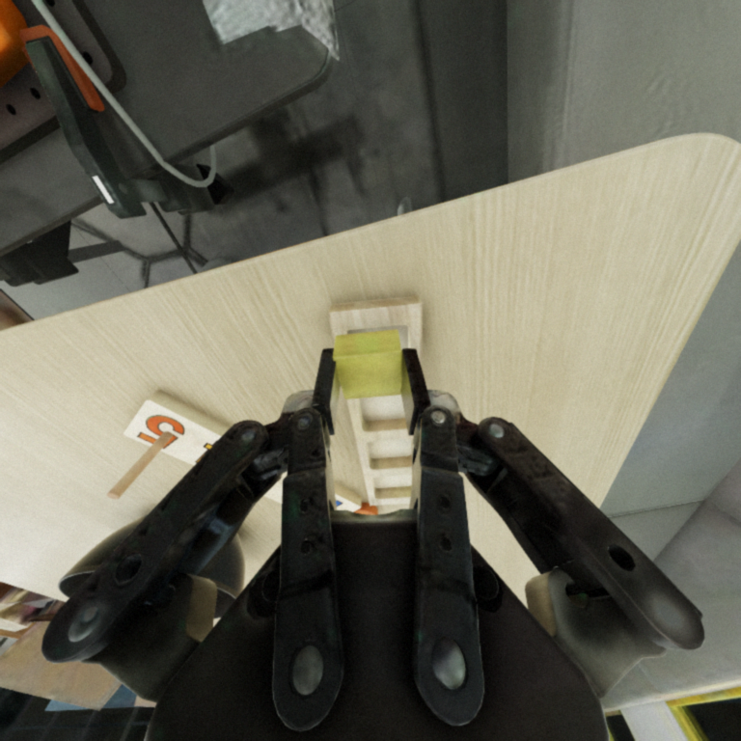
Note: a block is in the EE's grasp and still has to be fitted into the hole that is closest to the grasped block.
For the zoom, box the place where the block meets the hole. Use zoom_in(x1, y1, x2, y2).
zoom_in(250, 210, 460, 420)
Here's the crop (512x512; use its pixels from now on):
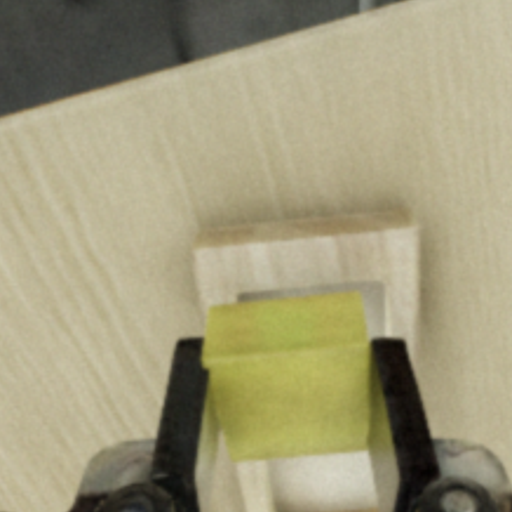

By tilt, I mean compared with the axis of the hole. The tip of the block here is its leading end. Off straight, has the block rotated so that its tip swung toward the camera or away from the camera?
Toward the camera

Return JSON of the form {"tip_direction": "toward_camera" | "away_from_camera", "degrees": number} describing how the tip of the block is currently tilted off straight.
{"tip_direction": "toward_camera", "degrees": 10}

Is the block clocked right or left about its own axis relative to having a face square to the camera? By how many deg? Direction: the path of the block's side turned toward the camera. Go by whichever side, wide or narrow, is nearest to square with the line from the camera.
6 degrees left

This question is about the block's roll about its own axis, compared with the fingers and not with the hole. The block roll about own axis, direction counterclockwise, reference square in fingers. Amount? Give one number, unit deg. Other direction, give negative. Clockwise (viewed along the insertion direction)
7

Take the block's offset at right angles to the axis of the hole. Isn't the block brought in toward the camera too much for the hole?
Yes

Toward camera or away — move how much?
14 mm away from the camera.
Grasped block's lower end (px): (292, 352)
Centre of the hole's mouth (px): (315, 354)
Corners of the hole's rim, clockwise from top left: (228, 294), (391, 278), (392, 407), (250, 420)
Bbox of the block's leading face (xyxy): [207, 287, 365, 407]
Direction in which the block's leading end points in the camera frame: [-0.02, -0.71, 0.71]
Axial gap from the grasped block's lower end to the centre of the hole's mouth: 22 mm
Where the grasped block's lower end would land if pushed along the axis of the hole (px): (291, 307)
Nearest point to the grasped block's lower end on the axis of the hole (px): (319, 403)
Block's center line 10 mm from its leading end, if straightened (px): (292, 378)
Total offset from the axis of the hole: 15 mm
